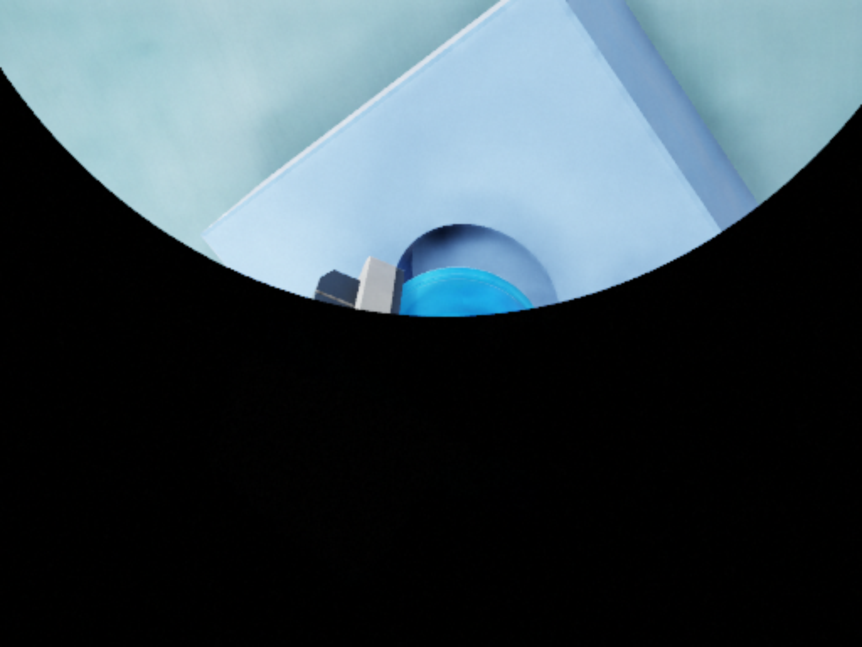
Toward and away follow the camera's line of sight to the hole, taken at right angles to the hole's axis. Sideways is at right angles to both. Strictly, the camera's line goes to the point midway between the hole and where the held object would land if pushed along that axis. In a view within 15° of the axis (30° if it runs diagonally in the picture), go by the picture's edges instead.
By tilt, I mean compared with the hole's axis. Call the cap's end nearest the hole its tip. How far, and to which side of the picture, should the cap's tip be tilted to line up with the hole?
14.8° to the right

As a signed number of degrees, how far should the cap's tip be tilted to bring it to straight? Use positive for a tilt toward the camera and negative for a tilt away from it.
+10.5°

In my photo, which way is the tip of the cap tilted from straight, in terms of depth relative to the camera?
Away from the camera

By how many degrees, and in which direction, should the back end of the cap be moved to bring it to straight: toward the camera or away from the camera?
10.5°, away from the camera

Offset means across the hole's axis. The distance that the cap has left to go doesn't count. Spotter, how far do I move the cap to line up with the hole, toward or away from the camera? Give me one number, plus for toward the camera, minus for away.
+2.7 mm

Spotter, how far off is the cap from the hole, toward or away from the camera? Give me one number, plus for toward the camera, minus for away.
-2.7 mm
